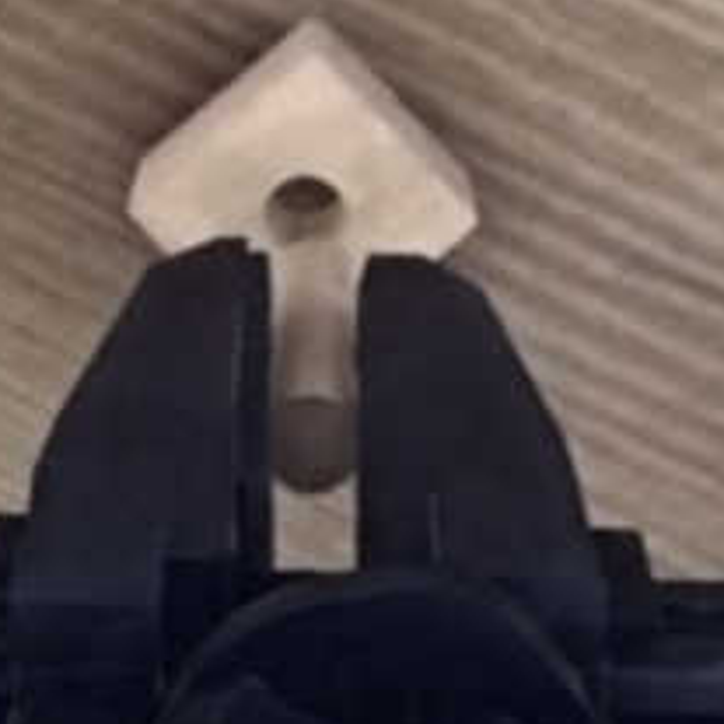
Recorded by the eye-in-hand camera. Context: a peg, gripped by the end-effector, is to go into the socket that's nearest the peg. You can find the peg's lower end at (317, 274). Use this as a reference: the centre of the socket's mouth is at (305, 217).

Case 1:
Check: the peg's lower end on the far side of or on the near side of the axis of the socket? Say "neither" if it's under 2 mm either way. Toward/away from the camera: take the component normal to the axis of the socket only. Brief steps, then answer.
Leading end at (317, 274), socket at (305, 217)
Gap along the axis ≈ 9.1 mm
Pushed straight in, it lands at (317, 243)
Its miss has a component of 25.4 px to the far side
Scale that way ≈ 8.17 px/mm
Offset = 25.4 / 8.17 = 3.1 mm
So: far side
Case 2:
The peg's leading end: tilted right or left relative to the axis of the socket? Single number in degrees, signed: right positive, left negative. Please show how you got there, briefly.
Leading end at (317, 274)
30 mm back along its center line: (314, 374)
If it were straight, that would be at (318, 400)
The difference has a component of 4.1 px left
At about 10.46 px/mm, that's 4.1 / 10.46 = 0.4 mm
Its back end leans asin(0.4 / 30) = 1° that way, so its leading end points right
So: 1
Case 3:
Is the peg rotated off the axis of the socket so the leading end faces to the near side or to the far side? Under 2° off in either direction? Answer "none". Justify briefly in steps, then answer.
If it were straight, the peg would be seen about 23° from end-on
It's seen about 18° from end-on
Its back end leans 23 - 18 = 5° to the near side, so its leading end points to the far side
So: far side
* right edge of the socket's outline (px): (347, 218)
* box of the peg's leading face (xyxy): [278, 235, 357, 313]
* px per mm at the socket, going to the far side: 8.2
